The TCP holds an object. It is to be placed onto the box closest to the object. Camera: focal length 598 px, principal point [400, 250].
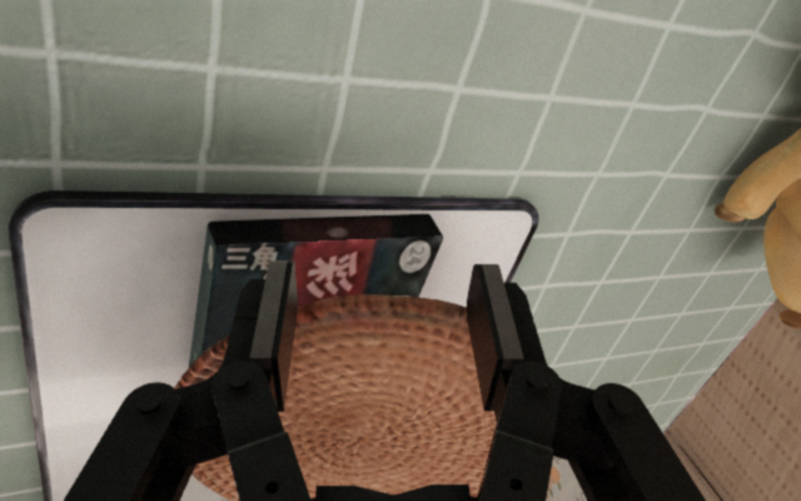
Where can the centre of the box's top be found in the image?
[305, 357]
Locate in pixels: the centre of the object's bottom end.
[370, 429]
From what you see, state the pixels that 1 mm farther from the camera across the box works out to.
1.4
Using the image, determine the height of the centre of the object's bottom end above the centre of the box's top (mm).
51.7
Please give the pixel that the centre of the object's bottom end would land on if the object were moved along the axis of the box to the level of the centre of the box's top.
[334, 333]
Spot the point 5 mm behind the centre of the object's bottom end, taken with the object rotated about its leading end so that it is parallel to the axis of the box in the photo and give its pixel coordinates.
[374, 439]
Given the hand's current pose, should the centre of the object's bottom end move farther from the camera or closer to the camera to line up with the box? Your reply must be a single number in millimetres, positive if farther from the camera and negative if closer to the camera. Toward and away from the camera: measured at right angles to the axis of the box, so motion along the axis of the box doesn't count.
9.1
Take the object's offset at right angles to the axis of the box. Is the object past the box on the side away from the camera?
No
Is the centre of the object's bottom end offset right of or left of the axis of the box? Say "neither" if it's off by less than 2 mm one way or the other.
Right
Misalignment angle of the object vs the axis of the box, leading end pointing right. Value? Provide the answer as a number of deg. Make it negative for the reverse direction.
17
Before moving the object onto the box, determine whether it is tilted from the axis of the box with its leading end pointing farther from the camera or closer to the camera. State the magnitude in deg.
3° farther
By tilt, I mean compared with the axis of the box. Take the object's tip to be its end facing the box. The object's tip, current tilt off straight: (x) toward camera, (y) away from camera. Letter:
y
